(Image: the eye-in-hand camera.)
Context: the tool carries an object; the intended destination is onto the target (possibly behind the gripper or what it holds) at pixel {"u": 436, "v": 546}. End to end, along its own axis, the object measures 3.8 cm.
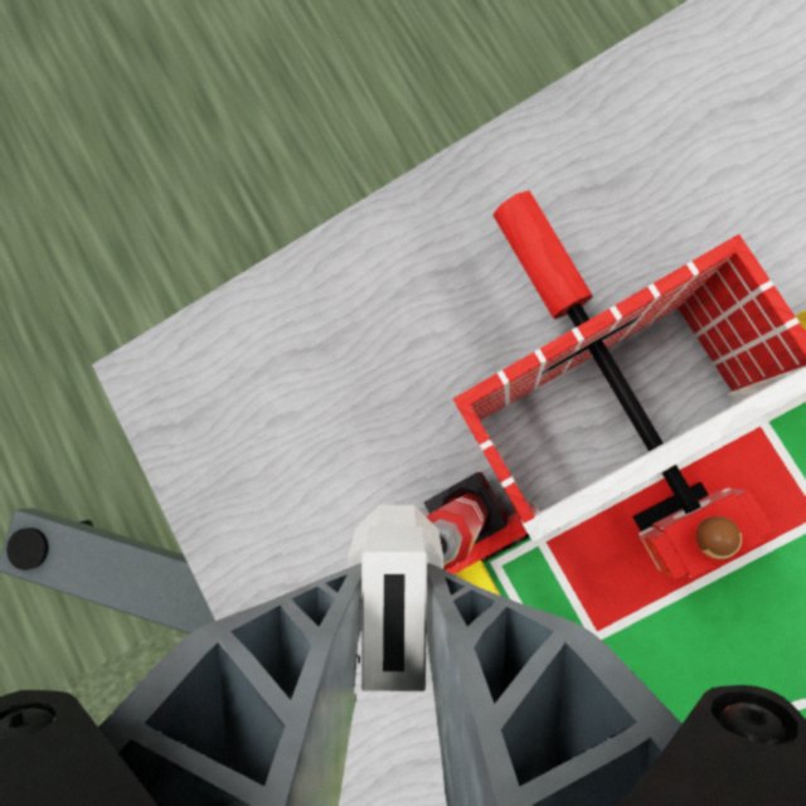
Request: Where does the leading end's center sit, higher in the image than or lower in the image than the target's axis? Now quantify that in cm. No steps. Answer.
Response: 0.0 cm

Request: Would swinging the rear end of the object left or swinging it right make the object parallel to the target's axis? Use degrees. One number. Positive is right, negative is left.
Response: -8.6

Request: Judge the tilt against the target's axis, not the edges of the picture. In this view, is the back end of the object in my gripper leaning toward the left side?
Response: No

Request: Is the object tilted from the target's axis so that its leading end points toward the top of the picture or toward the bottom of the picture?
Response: up

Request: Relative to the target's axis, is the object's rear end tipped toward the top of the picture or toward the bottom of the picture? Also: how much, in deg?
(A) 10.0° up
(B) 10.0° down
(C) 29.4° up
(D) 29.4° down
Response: B
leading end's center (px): [396, 545]
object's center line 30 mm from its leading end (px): [394, 602]
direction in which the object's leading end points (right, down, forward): [0.00, -0.08, 1.00]

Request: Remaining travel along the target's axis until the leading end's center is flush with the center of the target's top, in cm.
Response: Can't tell exactly from nearly end-on: probably 0 to 0.8 cm. A look from the side would settle it.
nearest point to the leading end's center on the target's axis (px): [435, 547]
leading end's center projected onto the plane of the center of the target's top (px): [398, 544]
